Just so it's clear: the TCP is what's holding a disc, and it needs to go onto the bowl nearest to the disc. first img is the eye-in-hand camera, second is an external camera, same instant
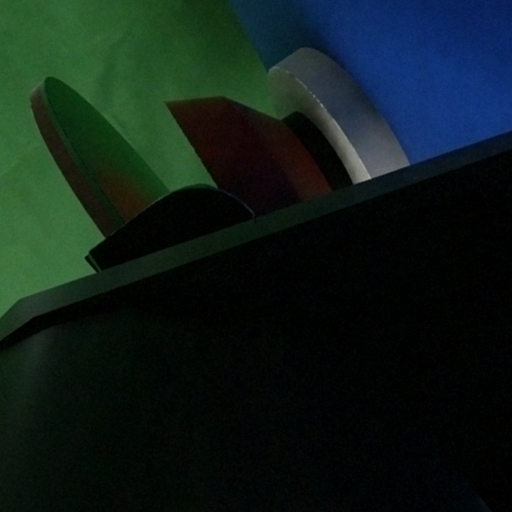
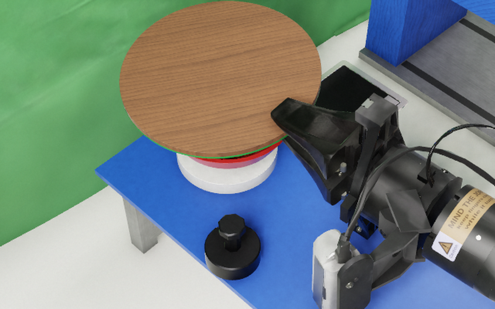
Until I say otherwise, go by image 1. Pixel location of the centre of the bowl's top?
(236, 217)

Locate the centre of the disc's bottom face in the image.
(176, 226)

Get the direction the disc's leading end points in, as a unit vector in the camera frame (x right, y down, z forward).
[0.78, -0.60, -0.15]

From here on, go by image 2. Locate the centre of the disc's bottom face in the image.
(220, 77)

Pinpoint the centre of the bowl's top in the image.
(227, 111)

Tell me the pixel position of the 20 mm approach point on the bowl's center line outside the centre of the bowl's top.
(227, 93)

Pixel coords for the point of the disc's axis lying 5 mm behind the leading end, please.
(220, 73)

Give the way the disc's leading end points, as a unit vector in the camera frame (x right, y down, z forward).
[0.06, 0.59, 0.81]

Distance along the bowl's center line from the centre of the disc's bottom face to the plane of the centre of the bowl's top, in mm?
23.9 mm

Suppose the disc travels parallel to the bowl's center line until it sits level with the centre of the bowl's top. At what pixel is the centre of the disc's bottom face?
(221, 98)

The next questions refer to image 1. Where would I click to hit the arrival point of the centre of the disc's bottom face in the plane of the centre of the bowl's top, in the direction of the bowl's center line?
(223, 197)

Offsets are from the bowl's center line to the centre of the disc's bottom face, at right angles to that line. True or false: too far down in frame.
False

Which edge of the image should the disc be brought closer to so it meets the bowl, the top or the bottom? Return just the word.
bottom

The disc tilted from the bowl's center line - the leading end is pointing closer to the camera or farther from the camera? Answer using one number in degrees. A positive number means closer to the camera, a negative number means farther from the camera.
0.5

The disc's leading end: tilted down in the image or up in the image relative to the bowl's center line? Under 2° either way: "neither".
Up

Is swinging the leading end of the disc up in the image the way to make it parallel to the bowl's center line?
No

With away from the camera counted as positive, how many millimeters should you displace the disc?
-11.3 mm

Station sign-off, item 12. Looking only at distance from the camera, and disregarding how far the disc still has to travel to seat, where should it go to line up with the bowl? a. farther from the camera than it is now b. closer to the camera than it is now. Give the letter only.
b

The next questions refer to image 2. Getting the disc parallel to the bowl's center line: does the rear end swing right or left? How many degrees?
Right, 3.3°

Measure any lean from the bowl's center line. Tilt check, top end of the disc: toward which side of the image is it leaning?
Left
